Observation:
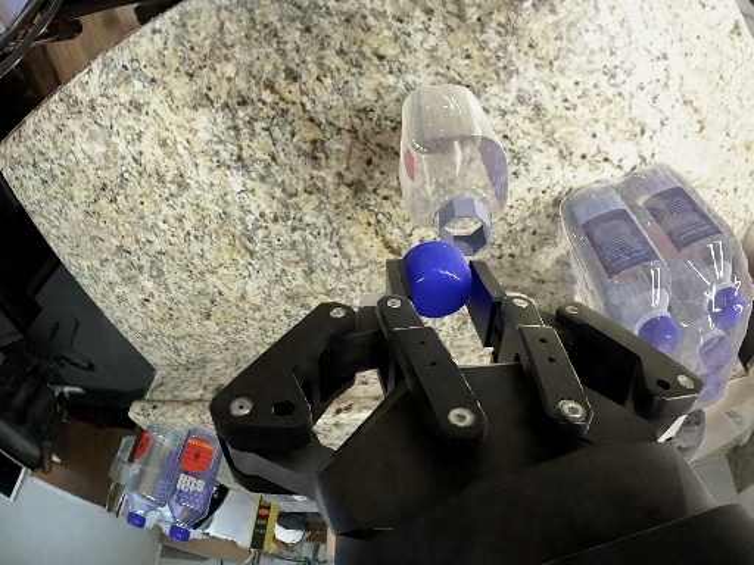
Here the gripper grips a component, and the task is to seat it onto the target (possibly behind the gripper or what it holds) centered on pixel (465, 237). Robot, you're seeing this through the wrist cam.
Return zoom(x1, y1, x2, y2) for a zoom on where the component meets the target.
zoom(360, 140, 570, 350)
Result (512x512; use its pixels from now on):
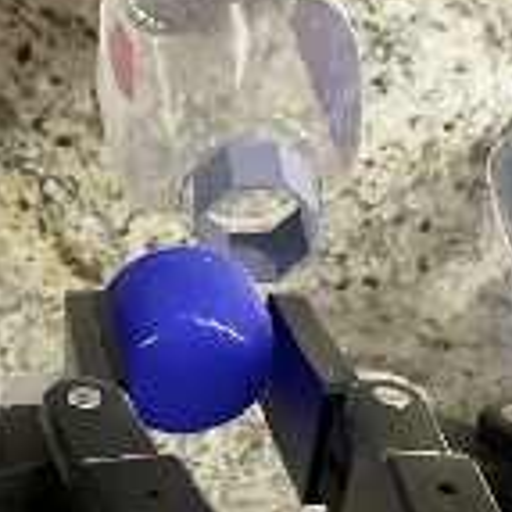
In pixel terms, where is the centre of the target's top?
(258, 236)
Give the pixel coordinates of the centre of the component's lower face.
(176, 309)
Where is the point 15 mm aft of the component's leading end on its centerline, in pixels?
(188, 363)
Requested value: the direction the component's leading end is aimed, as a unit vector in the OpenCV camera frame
[-0.04, -0.67, 0.74]
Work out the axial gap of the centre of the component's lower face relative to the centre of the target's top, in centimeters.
1.79
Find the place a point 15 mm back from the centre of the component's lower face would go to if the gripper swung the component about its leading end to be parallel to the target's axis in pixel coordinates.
(179, 364)
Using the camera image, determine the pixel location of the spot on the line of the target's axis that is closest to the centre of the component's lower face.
(267, 293)
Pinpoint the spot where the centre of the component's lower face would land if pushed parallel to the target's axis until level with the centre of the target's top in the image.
(173, 251)
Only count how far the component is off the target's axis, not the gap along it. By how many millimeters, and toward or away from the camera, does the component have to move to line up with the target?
1.5 mm toward the camera.
